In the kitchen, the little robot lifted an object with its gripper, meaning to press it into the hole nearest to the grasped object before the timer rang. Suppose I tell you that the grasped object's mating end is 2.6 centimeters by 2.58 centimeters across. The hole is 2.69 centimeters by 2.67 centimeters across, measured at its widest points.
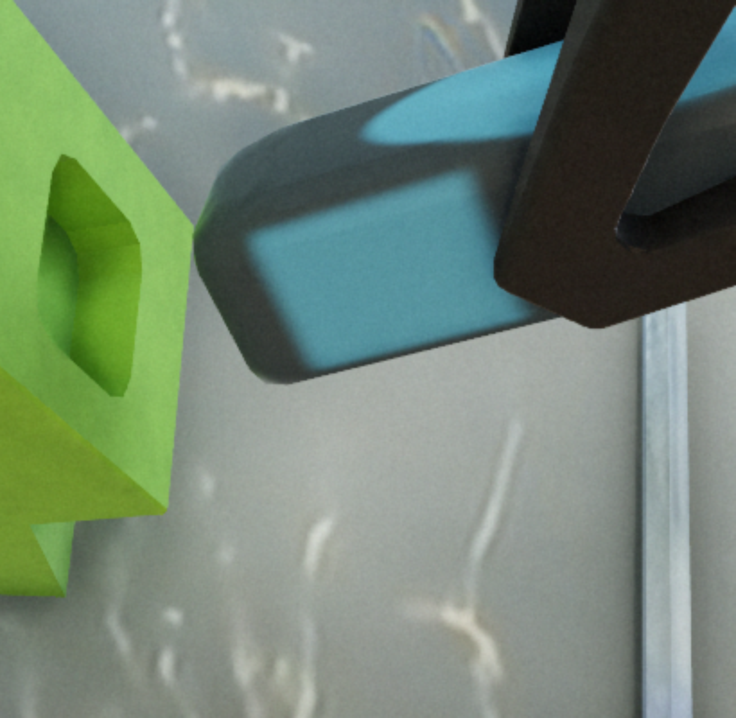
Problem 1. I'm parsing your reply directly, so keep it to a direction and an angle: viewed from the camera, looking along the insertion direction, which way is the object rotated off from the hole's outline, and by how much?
clockwise 27°
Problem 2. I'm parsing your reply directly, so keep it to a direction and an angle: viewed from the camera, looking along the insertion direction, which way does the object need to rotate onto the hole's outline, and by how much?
counterclockwise 27°
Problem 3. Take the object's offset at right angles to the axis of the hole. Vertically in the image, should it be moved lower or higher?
Higher
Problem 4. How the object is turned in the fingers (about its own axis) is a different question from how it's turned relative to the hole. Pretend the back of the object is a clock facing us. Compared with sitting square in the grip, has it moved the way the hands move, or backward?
It has moved the way the hands move, 11°.
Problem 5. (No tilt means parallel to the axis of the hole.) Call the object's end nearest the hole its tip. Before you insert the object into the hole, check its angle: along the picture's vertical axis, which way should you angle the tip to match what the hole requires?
Up
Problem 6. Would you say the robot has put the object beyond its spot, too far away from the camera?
Yes
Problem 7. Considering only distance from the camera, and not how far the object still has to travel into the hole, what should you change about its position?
Move it closer to the camera
